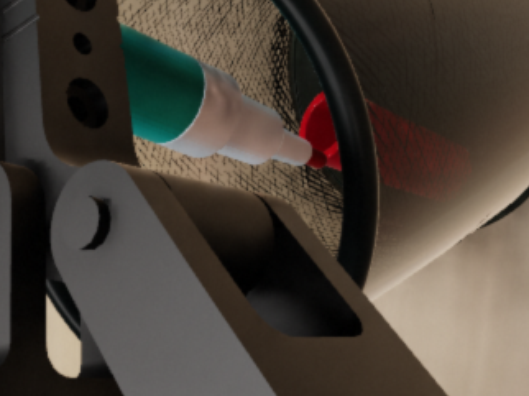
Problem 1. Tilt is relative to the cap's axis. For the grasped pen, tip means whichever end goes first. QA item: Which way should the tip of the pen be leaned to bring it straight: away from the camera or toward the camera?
The tip should be leaned 11° toward the camera.
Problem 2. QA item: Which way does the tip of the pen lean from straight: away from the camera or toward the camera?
The tip leans 11° away from the camera.
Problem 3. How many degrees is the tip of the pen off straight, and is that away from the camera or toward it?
11°, away from the camera
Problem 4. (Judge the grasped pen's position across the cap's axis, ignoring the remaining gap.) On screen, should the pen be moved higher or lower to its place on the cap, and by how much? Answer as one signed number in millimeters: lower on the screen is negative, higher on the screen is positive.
+7.3 mm
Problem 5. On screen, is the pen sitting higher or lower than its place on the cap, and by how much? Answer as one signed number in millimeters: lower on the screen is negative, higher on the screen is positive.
-7.3 mm
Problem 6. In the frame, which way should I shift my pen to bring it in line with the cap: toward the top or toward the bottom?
top
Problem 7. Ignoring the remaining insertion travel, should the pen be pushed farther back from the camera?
Yes.
